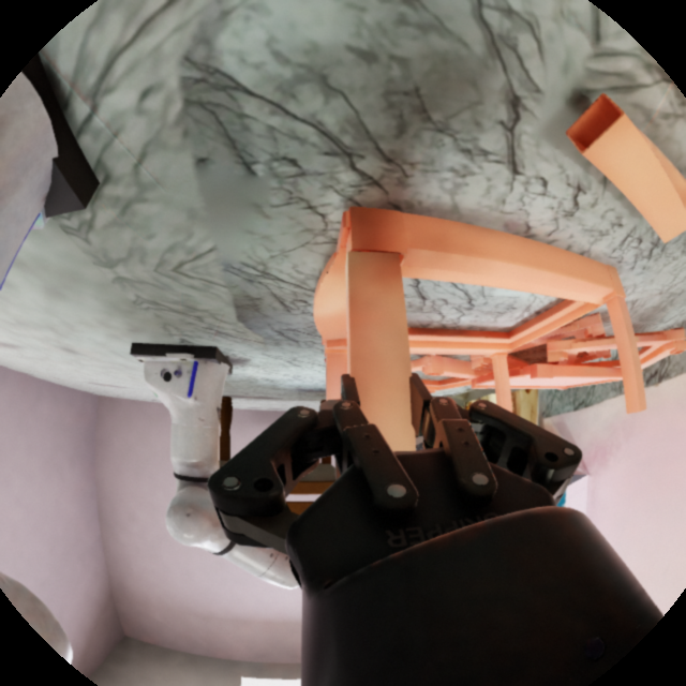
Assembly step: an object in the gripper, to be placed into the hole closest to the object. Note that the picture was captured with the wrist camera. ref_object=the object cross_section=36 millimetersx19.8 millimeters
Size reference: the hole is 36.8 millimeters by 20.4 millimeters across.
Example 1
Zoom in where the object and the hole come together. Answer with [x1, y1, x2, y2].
[180, 200, 460, 480]
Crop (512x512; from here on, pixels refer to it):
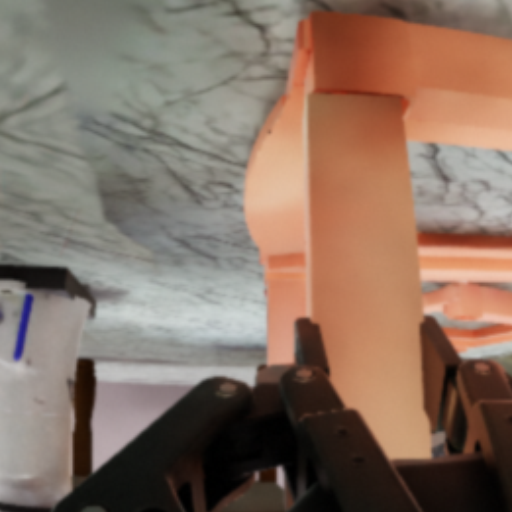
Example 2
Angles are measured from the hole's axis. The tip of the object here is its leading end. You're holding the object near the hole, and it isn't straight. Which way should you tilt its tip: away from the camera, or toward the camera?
toward
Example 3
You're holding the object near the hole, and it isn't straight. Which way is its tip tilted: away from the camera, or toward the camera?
away
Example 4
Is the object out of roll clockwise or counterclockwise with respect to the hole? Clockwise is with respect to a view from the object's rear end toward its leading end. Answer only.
Counterclockwise
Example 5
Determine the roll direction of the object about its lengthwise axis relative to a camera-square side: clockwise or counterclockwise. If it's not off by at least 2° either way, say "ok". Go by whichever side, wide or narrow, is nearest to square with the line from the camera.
Clockwise
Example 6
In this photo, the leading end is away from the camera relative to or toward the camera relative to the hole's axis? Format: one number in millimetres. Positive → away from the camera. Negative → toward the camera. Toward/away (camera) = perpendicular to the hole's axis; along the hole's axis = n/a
-1.7
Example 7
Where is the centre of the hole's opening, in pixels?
(360, 109)
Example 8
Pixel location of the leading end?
(350, 109)
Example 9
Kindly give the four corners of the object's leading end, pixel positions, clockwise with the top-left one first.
(305, 92), (402, 96), (391, 125), (302, 122)
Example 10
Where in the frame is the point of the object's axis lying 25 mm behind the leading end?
(355, 166)
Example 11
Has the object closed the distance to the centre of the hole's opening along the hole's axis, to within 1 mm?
Yes
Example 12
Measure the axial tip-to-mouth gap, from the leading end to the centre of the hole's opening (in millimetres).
1.0
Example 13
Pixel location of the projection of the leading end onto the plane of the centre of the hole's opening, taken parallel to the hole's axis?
(350, 107)
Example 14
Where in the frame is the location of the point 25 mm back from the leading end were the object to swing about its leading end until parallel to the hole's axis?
(354, 167)
